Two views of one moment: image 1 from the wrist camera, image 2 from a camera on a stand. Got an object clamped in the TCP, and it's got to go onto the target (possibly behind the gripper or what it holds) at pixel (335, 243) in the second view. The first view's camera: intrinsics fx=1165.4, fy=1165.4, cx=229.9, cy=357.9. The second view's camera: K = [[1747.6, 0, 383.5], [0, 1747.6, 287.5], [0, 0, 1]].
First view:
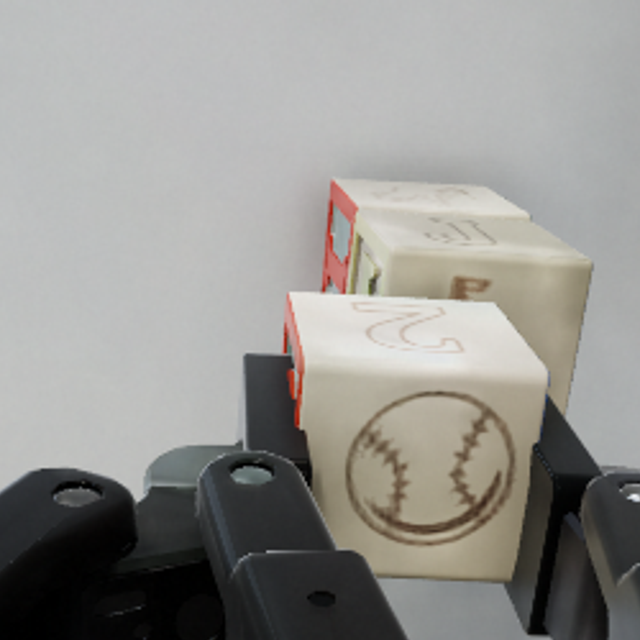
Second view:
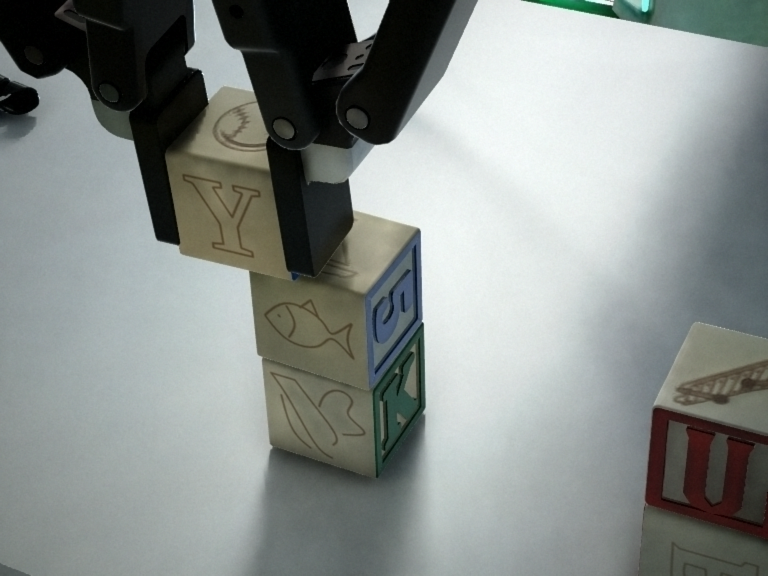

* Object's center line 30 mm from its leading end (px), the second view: (250, 127)
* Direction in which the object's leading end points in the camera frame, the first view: [-0.02, -0.34, 0.94]
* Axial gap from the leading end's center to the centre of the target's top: 2.5 mm
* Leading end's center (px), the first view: (380, 390)
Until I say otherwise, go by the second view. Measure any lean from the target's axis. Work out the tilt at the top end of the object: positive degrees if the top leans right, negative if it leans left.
-3°
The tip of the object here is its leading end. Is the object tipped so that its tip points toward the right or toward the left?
Its tip points toward the right.
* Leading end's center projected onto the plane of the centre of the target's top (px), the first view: (377, 384)
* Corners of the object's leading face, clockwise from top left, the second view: (241, 187), (352, 211), (293, 284), (179, 257)
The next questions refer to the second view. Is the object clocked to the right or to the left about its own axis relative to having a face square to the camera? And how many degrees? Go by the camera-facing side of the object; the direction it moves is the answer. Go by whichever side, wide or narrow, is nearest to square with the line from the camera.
Left, 34°
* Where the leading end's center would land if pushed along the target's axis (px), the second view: (267, 242)
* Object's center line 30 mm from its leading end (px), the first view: (413, 478)
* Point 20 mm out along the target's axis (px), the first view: (519, 396)
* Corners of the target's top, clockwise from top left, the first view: (389, 245), (597, 260), (562, 448), (364, 437)
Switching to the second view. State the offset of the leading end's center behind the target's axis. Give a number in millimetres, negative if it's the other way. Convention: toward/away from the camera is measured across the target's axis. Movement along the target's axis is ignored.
2.3
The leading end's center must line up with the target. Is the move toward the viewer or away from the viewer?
Toward
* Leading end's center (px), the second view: (266, 234)
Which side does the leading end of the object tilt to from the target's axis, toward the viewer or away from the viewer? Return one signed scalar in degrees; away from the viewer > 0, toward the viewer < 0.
0
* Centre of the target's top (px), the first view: (478, 350)
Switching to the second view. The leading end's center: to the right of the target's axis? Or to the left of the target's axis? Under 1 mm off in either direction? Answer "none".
Left
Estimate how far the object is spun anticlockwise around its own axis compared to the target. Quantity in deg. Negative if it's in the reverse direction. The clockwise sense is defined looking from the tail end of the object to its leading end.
1
